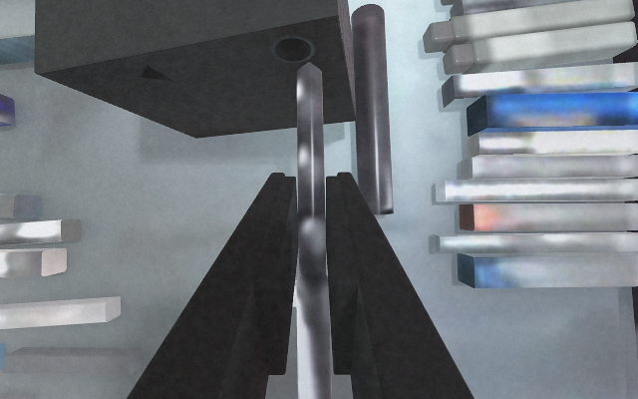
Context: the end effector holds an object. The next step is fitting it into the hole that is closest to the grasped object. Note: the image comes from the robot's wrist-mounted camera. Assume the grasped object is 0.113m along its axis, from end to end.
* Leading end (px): [309, 62]
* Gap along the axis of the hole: 3.8 mm
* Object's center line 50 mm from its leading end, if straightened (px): [315, 221]
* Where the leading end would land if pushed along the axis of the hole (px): [308, 51]
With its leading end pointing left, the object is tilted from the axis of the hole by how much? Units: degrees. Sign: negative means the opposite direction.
-1
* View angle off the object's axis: 58°
